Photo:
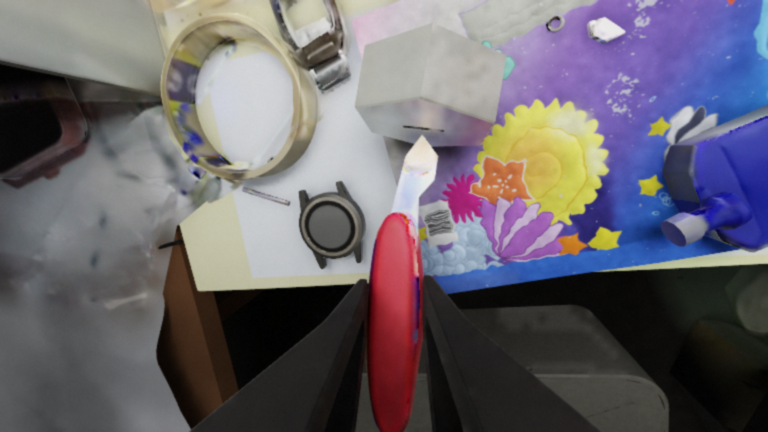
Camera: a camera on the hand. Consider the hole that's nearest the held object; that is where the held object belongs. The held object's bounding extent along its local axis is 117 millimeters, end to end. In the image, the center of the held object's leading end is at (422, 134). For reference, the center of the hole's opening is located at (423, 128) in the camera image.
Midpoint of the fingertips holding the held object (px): (394, 290)
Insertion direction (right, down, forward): [0.17, -0.99, 0.00]
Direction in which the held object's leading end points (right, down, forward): [0.09, -1.00, -0.01]
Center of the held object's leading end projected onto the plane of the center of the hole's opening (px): (423, 131)

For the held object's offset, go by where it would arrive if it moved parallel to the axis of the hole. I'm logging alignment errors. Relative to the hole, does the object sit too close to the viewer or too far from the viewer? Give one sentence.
It sits too far from the viewer.

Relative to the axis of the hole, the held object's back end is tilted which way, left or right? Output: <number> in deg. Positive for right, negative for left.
4

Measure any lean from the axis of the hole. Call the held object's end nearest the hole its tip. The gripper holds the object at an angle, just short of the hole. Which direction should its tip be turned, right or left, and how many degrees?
Right, 4 degrees
